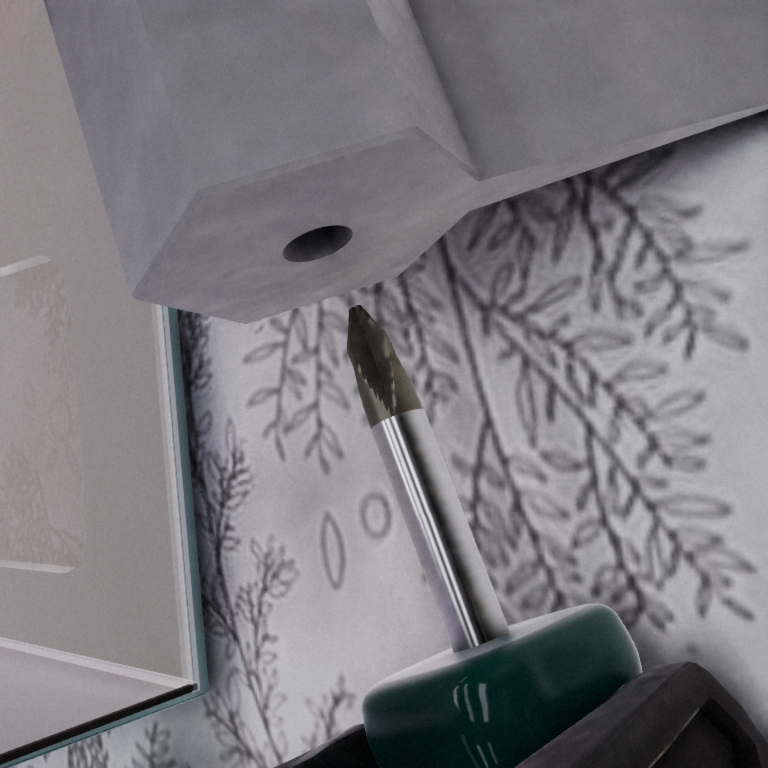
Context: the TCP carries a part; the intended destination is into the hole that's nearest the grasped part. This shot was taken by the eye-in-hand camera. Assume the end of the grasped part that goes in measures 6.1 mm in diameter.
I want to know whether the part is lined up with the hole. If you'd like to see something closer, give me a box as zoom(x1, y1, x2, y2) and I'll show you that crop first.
zoom(160, 130, 590, 560)
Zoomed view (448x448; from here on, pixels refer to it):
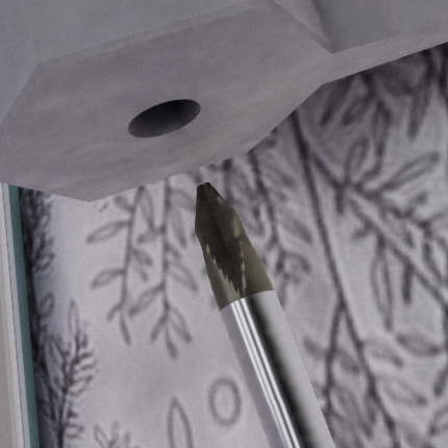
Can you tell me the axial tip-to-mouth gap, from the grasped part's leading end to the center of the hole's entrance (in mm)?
3 mm
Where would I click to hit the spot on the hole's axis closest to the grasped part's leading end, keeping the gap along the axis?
[174, 146]
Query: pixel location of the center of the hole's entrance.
[164, 119]
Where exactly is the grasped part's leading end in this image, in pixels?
[203, 185]
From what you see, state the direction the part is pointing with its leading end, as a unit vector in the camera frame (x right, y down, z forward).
[-0.35, -0.91, 0.22]
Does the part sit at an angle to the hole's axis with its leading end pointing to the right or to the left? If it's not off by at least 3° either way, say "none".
none
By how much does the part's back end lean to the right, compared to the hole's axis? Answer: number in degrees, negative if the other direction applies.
1.0
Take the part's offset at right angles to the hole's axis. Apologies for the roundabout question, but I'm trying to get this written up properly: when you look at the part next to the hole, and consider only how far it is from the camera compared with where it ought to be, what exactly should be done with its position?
Move it closer to the camera
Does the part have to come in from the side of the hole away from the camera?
Yes
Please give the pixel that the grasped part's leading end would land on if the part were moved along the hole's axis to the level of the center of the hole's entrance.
[194, 161]
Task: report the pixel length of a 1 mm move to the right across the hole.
10.8
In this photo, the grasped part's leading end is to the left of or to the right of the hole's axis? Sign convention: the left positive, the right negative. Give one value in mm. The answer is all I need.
-1
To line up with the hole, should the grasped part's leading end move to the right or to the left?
left
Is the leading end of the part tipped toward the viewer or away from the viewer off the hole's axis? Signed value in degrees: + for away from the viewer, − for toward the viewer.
-0.9
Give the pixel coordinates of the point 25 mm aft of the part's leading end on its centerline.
[288, 410]
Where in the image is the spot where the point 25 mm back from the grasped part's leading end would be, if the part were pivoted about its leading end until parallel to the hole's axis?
[284, 411]
